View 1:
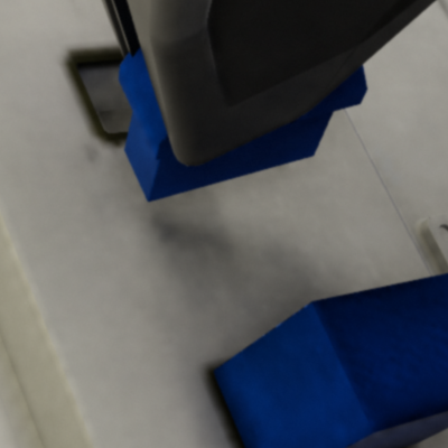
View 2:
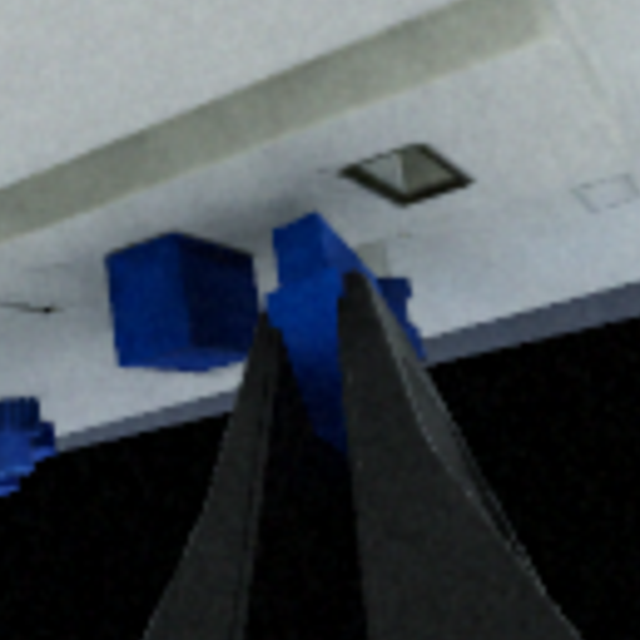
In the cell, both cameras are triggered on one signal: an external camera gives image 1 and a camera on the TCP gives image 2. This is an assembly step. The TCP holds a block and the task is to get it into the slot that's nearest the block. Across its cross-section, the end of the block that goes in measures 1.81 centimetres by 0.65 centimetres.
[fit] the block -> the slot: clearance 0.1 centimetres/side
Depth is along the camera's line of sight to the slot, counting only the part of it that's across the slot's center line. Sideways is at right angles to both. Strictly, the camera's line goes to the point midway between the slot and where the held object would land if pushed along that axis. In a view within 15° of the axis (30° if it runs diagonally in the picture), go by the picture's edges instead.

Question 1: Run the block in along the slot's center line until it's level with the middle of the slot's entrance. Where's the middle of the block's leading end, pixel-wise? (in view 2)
(314, 198)

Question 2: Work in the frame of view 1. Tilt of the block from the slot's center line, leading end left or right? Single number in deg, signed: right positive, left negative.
+17

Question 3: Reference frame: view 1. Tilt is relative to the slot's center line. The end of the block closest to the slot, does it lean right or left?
It leans right.

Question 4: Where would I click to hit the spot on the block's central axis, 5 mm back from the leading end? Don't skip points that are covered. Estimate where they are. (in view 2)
(332, 286)

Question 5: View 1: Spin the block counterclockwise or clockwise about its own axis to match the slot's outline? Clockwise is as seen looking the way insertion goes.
Counterclockwise

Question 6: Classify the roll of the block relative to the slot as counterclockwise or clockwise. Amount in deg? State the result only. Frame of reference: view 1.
Clockwise, 3 deg

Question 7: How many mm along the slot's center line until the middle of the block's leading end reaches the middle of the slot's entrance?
7.9 mm

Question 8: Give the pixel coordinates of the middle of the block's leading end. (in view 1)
(219, 152)

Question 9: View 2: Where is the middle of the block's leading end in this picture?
(326, 254)

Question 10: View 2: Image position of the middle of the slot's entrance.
(410, 177)

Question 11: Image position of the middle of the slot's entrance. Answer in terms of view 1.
(166, 90)

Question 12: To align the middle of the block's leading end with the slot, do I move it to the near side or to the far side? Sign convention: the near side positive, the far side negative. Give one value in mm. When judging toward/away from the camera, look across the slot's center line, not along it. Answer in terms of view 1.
-9.9

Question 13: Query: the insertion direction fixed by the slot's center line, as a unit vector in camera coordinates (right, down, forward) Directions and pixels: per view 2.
[-0.19, -0.93, 0.33]

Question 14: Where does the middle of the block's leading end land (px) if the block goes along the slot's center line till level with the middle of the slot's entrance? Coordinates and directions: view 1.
(177, 192)

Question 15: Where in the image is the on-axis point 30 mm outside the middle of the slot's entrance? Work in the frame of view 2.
(465, 405)
